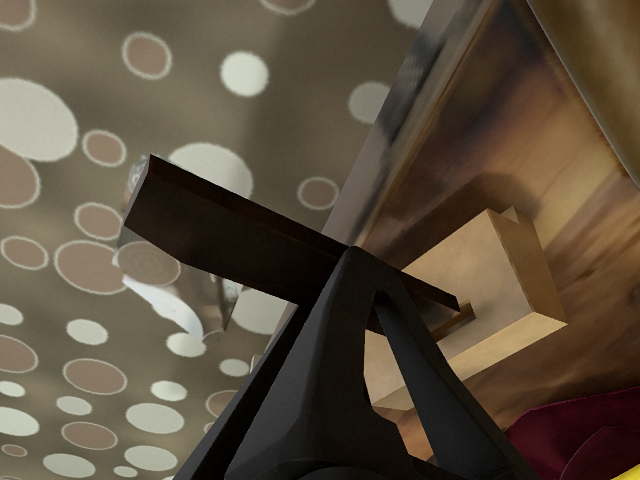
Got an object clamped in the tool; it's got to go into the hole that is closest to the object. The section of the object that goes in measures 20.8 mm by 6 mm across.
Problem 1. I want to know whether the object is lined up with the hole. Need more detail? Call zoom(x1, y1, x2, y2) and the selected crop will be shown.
zoom(140, 110, 510, 480)
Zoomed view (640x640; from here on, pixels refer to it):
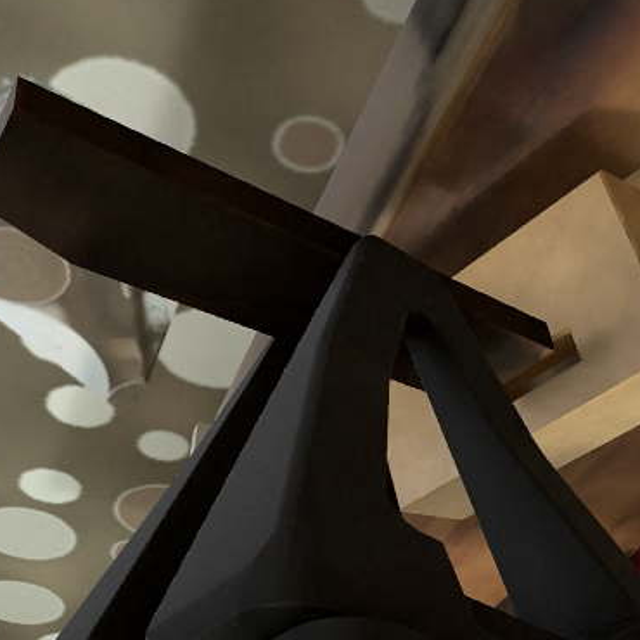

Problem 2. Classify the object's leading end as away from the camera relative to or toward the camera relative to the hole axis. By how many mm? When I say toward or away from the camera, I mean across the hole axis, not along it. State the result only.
Toward, 2.1 mm

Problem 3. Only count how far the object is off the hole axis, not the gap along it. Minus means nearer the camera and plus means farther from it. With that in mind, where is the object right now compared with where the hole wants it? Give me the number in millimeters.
-2.1 mm

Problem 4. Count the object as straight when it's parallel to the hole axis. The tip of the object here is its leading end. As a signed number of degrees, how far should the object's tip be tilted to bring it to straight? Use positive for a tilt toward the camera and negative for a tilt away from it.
-6°

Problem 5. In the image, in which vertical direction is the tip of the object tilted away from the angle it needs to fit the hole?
Down

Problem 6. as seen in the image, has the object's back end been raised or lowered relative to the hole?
it's been raised.
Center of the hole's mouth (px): (528,371)
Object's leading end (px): (507,366)
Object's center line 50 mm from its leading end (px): (283,273)
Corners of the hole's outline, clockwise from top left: (479,382), (568,325), (581,360), (490,416)
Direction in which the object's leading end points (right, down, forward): [0.78, 0.35, 0.52]
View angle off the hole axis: 39 degrees
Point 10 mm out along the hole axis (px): (493,361)
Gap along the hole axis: 8.6 mm
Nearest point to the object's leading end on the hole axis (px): (498,363)
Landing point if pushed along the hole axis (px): (537,374)
